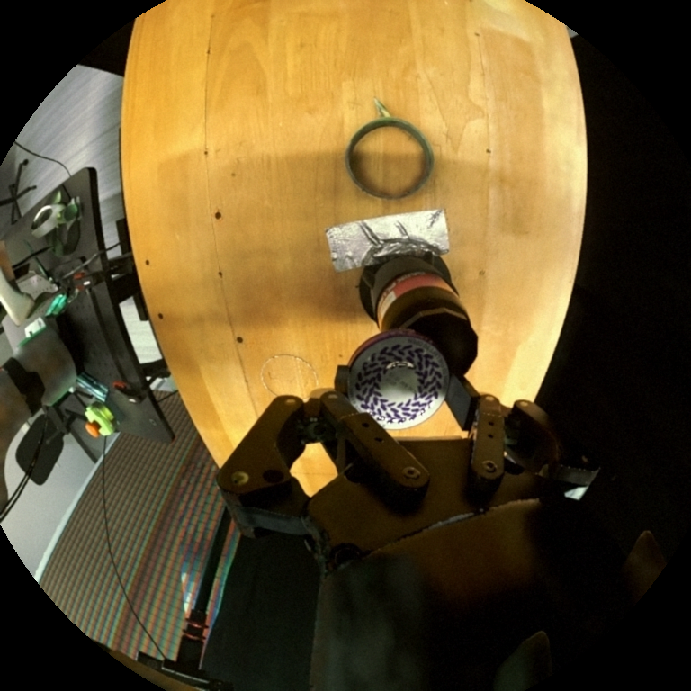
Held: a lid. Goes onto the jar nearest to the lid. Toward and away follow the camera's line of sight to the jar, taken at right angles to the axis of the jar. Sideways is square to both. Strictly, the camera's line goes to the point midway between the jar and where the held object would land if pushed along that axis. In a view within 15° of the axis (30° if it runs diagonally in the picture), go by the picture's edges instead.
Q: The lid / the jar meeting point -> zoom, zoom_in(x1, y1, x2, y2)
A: zoom_in(230, 220, 500, 490)
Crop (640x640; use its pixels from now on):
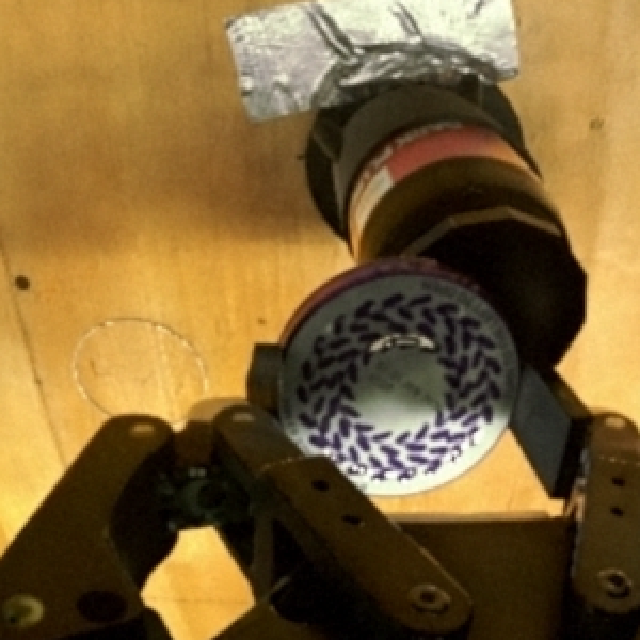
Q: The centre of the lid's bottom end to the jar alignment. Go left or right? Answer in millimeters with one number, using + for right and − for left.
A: 29.7
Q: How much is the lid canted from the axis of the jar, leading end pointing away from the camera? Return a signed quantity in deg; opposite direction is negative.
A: 11
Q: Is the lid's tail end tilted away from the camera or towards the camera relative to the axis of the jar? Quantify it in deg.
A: Towards, 11 degrees
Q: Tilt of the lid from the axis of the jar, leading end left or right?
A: Left
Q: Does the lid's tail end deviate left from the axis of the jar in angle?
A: No
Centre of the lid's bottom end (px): (396, 378)
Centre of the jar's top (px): (490, 316)
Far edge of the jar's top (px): (507, 395)
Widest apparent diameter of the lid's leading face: 248 px
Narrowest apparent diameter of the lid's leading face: 221 px
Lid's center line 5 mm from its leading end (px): (399, 387)
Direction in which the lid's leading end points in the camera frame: [0.02, -0.30, 0.95]
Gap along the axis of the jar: 13.8 mm
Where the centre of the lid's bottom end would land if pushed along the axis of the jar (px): (391, 349)
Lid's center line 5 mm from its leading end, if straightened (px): (397, 390)
